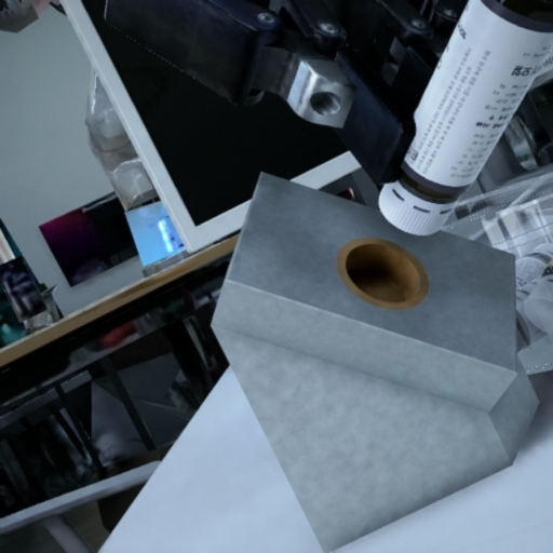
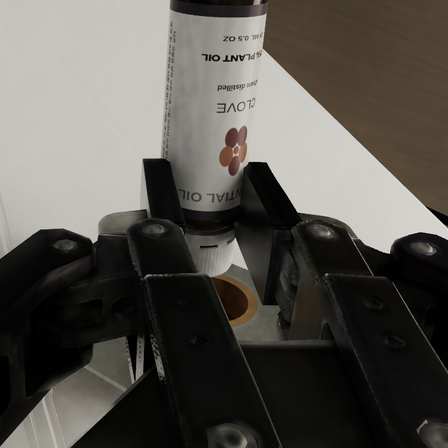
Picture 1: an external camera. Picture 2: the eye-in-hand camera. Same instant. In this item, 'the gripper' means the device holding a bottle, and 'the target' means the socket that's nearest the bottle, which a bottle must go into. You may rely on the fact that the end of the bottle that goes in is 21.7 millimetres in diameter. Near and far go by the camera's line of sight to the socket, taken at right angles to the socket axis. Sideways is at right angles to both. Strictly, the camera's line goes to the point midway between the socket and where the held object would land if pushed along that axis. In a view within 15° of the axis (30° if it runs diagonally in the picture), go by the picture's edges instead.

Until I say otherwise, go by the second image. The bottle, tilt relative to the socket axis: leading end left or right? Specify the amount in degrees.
Right, 1°

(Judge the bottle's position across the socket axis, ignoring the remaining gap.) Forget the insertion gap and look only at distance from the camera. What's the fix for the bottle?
Move it away from the camera.

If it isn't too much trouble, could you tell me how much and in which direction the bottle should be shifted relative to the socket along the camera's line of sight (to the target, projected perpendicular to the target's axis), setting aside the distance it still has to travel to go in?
8.3 mm away from the camera

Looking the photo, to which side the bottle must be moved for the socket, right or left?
Right

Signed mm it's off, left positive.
5.6 mm
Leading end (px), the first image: (410, 211)
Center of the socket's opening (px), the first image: (382, 272)
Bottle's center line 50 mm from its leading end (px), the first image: (481, 76)
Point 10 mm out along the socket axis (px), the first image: (393, 250)
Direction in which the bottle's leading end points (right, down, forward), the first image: [-0.26, 0.66, 0.70]
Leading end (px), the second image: (194, 259)
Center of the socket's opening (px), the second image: (209, 298)
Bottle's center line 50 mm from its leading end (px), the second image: (209, 95)
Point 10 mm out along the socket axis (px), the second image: (212, 271)
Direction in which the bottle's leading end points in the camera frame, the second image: [-0.02, 0.92, 0.39]
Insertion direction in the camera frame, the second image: [-0.04, 0.92, 0.40]
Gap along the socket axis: 18.3 mm
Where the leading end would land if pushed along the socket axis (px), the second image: (189, 310)
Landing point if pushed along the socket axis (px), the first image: (390, 252)
